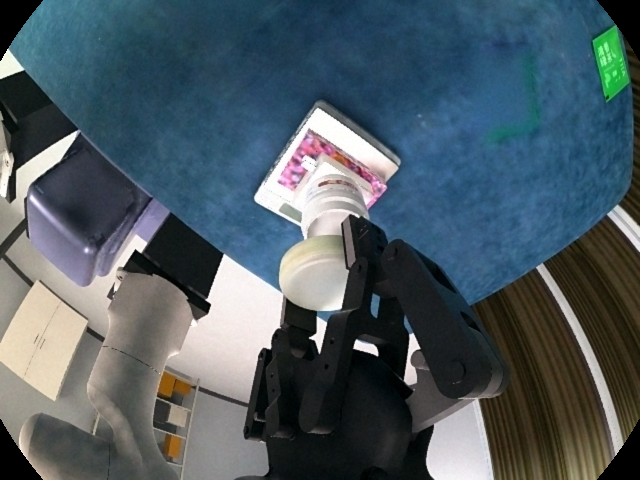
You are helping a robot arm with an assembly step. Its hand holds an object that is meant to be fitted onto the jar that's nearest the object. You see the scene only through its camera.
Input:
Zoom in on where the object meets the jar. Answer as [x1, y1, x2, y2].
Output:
[250, 170, 410, 330]
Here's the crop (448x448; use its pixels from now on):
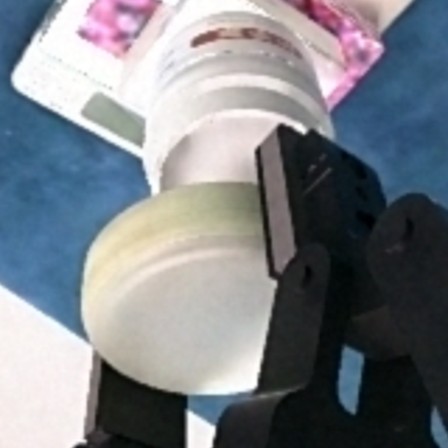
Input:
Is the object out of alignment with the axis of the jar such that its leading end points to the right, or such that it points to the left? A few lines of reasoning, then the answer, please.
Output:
Leading end at (215, 278)
10 mm back along its center line: (219, 315)
If it were straight, that would be at (216, 314)
The difference has a component of 2.9 px to the right
At about 4.98 px/mm, that's 2.9 / 4.98 = 0.6 mm
Its tail end leans asin(0.6 / 10) = 3° that way, so its leading end points to the left
Final answer: left
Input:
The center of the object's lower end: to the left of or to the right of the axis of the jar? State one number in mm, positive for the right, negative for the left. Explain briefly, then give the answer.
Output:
Leading end at (215, 278), jar at (242, 185)
Gap along the axis ≈ 29.6 mm
Pushed straight on, it lands at (213, 188)
Its miss has a component of 29.5 px to the left
Scale that way ≈ 4.15 px/mm
Offset = 29.5 / 4.15 = 7.1 mm
Final answer: -7.1
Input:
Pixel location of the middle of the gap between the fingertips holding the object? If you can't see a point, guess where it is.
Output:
(217, 255)
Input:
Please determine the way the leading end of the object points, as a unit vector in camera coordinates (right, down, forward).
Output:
[-0.06, -0.68, 0.74]
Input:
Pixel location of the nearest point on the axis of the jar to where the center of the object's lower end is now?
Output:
(249, 275)
